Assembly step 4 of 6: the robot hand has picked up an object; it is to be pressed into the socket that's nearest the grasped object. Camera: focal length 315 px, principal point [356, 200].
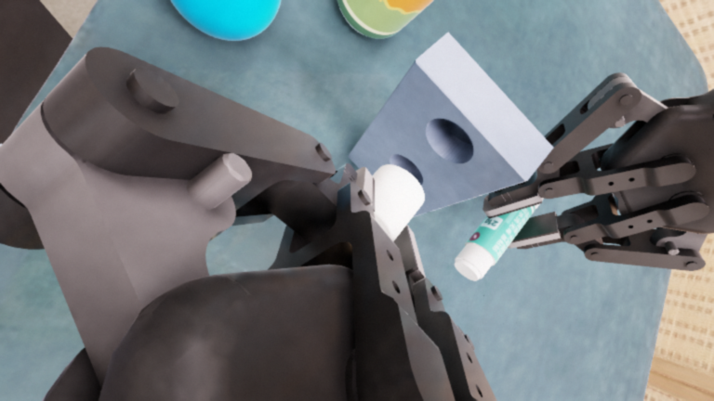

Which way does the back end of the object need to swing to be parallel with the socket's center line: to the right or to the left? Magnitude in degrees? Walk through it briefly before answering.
Leading end at [400, 187]
10 mm back along its center line: [387, 201]
If it were straight, that would be at [385, 201]
The difference has a component of 1.2 px to the right
At about 2.3 px/mm, that's 1.2 / 2.3 = 0.5 mm
Its back end leans asin(0.5 / 10) = 3° that way, so its leading end points to the left
Answer: Left, 3°
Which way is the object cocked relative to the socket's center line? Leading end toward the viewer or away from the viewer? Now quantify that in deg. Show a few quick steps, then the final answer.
Leading end at [400, 187]
10 mm back along its center line: [387, 201]
If it were straight, that would be at [385, 201]
The difference has a component of 1.4 px toward the viewer
At about 0.85 px/mm, that's 1.4 / 0.85 = 1.6 mm
Its back end leans asin(1.6 / 10) = 9° that way, so its leading end points away from the viewer
Answer: Away, 9°
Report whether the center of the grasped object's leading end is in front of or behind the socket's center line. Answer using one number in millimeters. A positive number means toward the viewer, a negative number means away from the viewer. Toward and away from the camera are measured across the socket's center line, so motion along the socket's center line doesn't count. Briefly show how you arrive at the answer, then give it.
Leading end at [400, 187], socket at [448, 141]
Gap along the axis ≈ 31.9 mm
Pushed straight in, it lands at [442, 143]
Its miss has a component of 5.2 px away from the viewer
Scale that way ≈ 1.31 px/mm
Offset = 5.2 / 1.31 = 4.0 mm
Answer: -4.0
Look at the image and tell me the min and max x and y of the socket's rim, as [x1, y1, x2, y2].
[425, 118, 473, 163]
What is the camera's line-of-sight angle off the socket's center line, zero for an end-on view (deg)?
53°
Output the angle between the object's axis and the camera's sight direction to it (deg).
55°
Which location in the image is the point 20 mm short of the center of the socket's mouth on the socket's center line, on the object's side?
[422, 169]
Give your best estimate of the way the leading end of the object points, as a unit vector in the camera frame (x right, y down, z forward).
[0.60, -0.65, 0.46]
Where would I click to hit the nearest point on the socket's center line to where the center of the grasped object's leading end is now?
[405, 186]
